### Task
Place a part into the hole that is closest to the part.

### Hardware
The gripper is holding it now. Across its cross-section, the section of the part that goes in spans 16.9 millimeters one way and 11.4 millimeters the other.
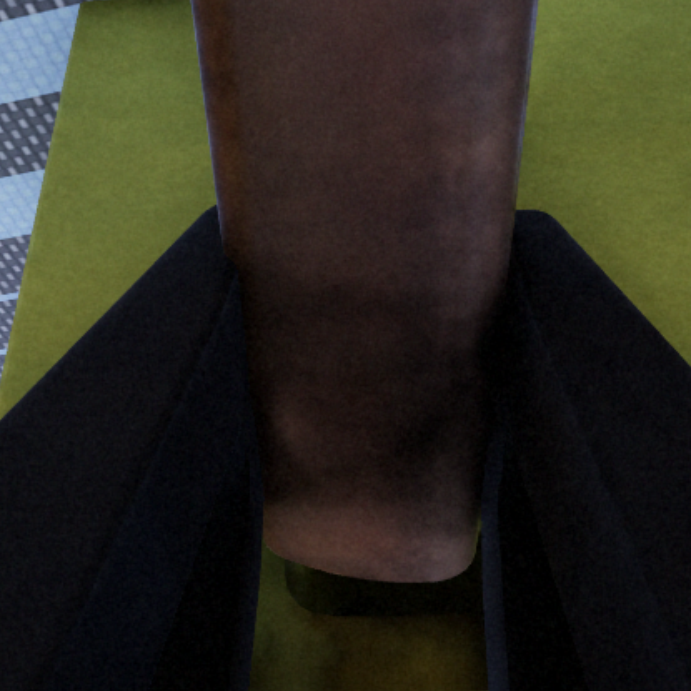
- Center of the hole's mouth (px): (422, 520)
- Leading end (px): (369, 531)
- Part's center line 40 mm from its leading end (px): (366, 78)
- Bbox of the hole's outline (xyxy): [283, 427, 572, 620]
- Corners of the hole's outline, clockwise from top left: (289, 442), (550, 427), (572, 608), (283, 620)
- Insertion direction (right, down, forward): [0.10, 0.51, 0.86]
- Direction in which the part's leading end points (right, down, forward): [0.02, 0.59, 0.81]
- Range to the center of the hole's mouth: 8.7 cm
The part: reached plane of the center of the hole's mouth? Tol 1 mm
Yes
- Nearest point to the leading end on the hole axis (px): (421, 515)
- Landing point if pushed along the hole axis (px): (370, 536)
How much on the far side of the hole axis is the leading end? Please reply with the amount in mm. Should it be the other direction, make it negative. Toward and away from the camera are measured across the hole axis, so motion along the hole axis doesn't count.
-0.9
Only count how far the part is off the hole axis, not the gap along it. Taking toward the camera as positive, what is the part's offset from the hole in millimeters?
0.9 mm
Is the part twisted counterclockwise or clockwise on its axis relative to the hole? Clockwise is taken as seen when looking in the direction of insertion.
Clockwise
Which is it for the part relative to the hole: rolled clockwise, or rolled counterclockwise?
Clockwise
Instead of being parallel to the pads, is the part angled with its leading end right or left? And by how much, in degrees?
Right, 1°
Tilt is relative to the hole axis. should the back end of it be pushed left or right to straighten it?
left
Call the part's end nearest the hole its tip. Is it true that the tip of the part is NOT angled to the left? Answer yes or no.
no
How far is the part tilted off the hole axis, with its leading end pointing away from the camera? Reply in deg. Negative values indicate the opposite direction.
-5
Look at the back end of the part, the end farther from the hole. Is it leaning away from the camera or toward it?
Away
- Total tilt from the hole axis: 7°
